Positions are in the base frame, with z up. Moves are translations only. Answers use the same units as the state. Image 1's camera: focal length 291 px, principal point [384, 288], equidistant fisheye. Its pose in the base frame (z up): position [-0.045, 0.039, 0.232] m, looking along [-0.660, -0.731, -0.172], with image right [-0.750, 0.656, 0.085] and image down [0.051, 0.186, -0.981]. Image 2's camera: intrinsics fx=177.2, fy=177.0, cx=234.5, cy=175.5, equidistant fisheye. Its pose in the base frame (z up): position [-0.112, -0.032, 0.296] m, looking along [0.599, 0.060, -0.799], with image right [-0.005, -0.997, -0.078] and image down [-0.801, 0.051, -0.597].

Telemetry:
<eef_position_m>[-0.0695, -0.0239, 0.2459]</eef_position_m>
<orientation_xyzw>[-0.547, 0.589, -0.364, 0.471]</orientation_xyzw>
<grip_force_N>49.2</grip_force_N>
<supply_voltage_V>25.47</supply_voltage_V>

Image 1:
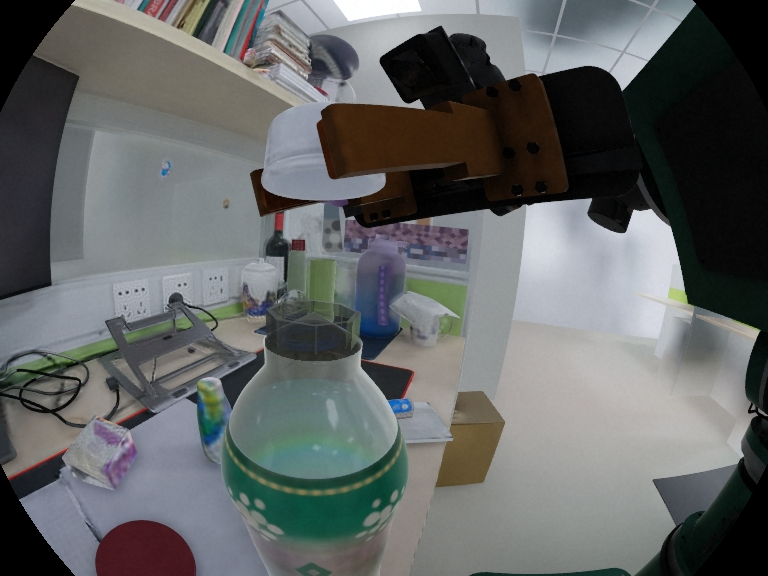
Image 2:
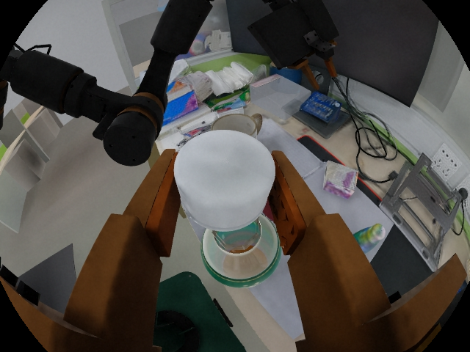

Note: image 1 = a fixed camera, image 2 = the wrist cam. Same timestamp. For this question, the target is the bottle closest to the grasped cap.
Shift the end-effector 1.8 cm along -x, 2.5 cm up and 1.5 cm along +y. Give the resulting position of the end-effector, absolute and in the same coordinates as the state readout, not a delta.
[-0.0875, -0.0089, 0.2709]
